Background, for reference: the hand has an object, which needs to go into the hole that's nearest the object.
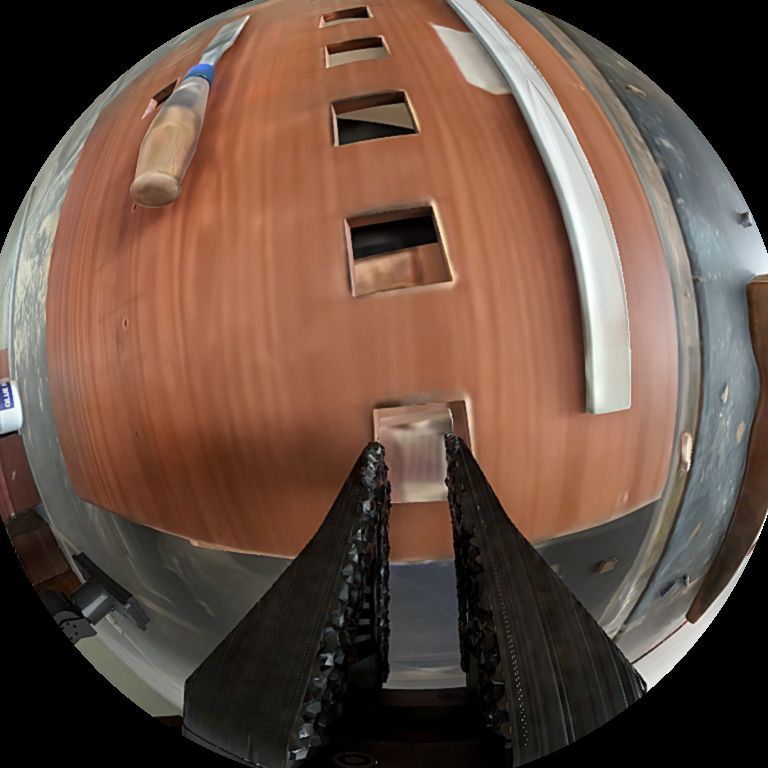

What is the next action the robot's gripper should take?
Tilt the object's back end 17.5° closer to the camera, pivoting on its leading end. Move the object 2.1 mm right. Then slide it straight in.
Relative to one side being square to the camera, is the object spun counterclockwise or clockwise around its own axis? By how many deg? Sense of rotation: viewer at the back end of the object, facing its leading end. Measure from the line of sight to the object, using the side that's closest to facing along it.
4.0° counterclockwise
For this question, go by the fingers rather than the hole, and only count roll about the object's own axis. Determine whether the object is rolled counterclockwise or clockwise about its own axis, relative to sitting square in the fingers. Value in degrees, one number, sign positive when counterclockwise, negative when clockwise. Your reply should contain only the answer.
-0.8
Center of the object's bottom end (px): [416, 454]
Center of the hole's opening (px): [421, 445]
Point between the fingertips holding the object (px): [414, 450]
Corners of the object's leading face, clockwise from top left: [374, 413], [450, 406], [450, 487], [388, 491]
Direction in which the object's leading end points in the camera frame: [0.09, -0.42, 0.90]
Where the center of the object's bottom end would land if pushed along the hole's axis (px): [415, 442]
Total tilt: 17.6°
